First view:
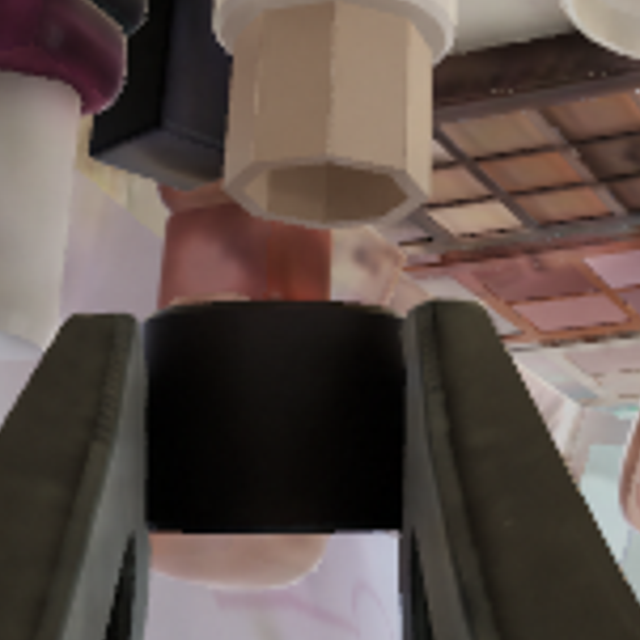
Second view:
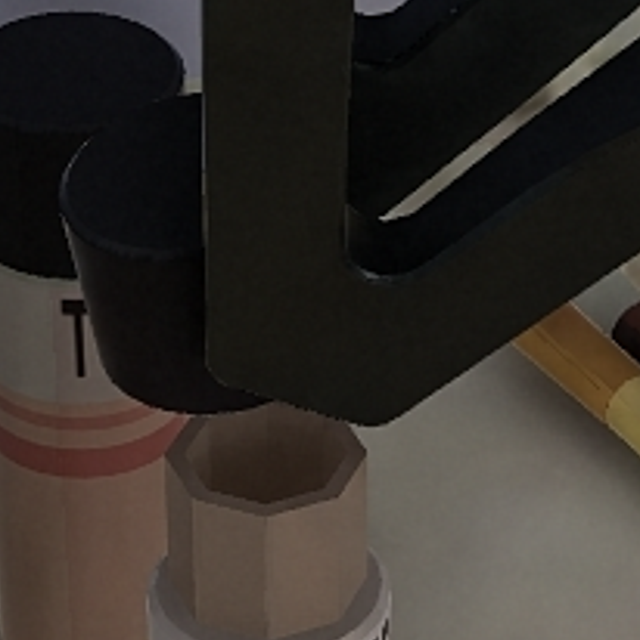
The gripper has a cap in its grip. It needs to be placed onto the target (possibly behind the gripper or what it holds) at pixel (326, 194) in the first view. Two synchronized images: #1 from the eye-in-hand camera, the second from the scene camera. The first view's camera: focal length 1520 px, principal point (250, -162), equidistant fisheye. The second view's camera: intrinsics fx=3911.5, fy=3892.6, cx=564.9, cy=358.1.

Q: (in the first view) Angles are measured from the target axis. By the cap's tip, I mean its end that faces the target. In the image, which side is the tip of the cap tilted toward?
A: Left
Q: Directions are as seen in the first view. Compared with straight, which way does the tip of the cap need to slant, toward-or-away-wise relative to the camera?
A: Away from the camera
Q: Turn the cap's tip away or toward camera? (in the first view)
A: away
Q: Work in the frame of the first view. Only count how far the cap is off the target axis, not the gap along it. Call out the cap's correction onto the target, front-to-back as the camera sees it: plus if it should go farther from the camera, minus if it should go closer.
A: -2.7 mm
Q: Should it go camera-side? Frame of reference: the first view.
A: Yes.
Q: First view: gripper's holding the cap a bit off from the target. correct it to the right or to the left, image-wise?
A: to the right
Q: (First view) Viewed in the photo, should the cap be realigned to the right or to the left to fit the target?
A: Right
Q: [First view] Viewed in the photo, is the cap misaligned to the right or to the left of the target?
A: Left
